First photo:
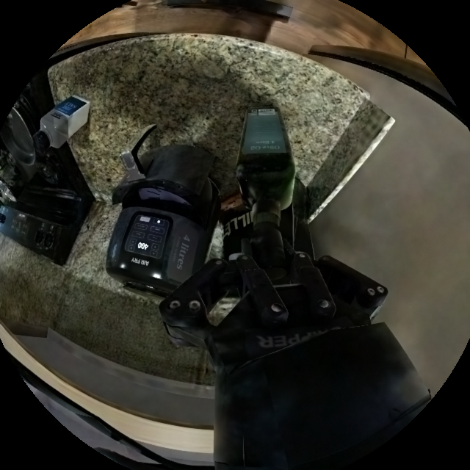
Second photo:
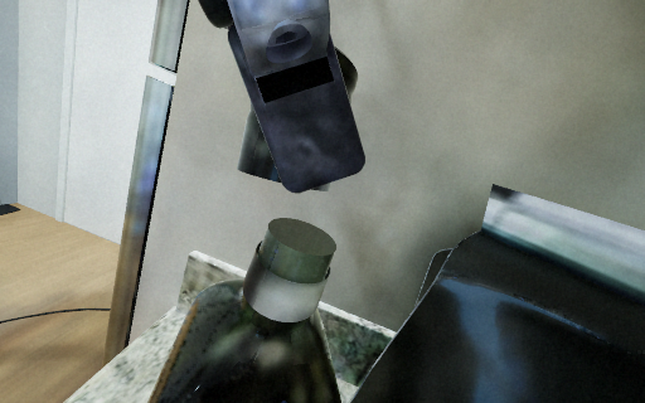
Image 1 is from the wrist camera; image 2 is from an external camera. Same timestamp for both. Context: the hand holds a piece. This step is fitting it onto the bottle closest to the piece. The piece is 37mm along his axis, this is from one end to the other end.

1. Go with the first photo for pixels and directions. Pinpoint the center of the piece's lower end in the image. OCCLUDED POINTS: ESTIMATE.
[264, 237]

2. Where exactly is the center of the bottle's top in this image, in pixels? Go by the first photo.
[266, 228]

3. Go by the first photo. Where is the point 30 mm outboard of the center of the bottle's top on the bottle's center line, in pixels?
[265, 254]

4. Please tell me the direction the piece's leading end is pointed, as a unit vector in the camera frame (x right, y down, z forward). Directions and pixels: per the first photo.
[-0.02, -0.81, 0.59]

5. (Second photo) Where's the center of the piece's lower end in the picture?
[284, 179]

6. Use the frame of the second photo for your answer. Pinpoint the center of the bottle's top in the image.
[303, 234]

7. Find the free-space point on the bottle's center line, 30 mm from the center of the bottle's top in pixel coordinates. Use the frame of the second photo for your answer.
[331, 160]

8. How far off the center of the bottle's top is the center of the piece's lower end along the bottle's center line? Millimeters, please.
19 mm

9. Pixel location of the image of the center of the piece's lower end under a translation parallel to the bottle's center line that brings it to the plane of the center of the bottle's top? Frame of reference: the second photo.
[268, 227]

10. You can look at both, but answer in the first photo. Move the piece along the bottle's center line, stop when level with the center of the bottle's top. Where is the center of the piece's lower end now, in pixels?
[265, 221]

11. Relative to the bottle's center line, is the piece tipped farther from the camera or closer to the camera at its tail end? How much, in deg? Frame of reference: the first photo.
5° closer

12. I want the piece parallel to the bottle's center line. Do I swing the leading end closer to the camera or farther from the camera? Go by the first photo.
closer

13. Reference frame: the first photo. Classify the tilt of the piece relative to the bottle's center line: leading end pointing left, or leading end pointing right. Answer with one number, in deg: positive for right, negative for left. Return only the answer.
-8

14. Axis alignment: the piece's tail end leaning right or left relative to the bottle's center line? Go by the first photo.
right

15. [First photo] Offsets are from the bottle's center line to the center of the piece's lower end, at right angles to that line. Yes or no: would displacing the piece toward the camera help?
No

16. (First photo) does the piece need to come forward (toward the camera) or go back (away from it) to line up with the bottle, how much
back, 13 mm
